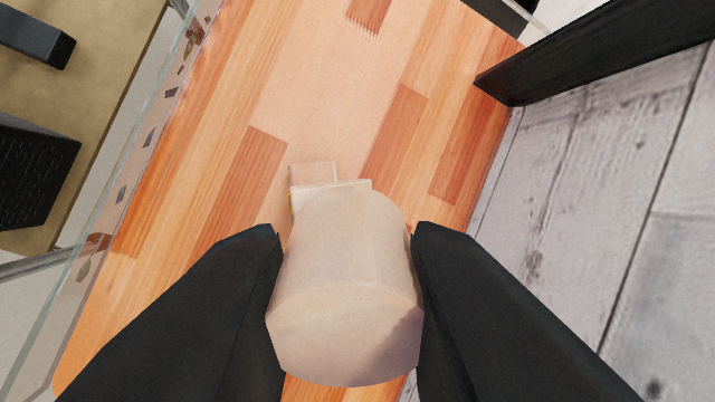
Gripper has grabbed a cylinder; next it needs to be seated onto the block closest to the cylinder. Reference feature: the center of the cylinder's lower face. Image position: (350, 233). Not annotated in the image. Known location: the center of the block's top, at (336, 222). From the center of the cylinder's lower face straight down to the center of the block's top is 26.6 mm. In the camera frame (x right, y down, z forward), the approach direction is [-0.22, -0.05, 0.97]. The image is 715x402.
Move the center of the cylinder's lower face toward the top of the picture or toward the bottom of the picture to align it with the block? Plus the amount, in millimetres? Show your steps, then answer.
Leading end at (350, 233), block at (336, 222)
Gap along the axis ≈ 26.6 mm
Pushed straight on, it lands at (335, 221)
Its miss has a component of 1.5 px toward the top of the picture
Scale that way ≈ 2.79 px/mm
Offset = 1.5 / 2.79 = 0.5 mm
Final answer: down, 0.5 mm

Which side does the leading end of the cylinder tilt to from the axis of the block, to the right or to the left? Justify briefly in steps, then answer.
Leading end at (350, 233)
30 mm back along its center line: (348, 344)
If it were straight, that would be at (388, 265)
The difference has a component of 33.7 px to the left
At about 6.08 px/mm, that's 33.7 / 6.08 = 5.5 mm
Its tail end leans asin(5.5 / 30) = 11° that way, so its leading end points to the right
Final answer: right

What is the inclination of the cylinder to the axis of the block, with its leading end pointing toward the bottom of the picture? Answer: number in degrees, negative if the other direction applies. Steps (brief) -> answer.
Leading end at (350, 233)
30 mm back along its center line: (348, 344)
If it were straight, that would be at (388, 265)
The difference has a component of 86.0 px toward the bottom of the picture
At about 6.14 px/mm, that's 86.0 / 6.14 = 14.0 mm
Its tail end leans asin(14.0 / 30) = 28° that way, so its leading end points toward the top of the picture
Final answer: -28

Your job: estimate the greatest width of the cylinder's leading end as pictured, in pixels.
111 px

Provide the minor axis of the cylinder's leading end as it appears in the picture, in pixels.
89 px

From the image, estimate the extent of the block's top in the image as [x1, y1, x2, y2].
[288, 178, 379, 270]

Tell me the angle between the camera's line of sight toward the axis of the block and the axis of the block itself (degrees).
11 degrees

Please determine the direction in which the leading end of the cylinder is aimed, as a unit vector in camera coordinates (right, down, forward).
[-0.01, -0.51, 0.86]

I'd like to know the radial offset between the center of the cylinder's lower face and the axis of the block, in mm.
0.6 mm

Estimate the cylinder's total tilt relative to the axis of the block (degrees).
30 degrees
